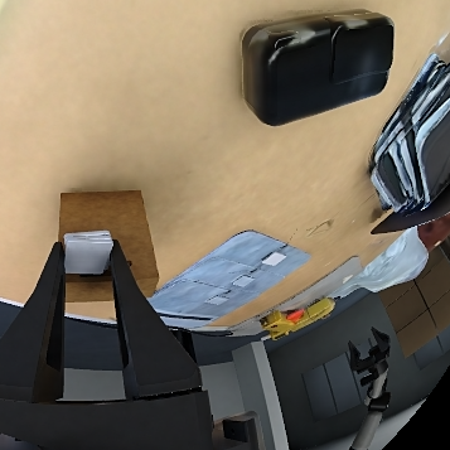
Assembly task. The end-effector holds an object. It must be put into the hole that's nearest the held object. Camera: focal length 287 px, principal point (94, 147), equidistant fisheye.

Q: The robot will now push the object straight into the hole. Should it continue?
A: Not yet. Swing the object's tail end 4 degrees away from the viewer, pivoting on its leading end. Move the object 9 mm to the right. Then guide it straight in.
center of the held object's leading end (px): (88, 269)
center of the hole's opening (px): (106, 268)
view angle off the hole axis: 29 degrees
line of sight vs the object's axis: 25 degrees
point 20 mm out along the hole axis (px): (107, 249)
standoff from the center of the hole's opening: 0 mm
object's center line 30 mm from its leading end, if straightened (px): (87, 238)
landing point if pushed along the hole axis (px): (88, 269)
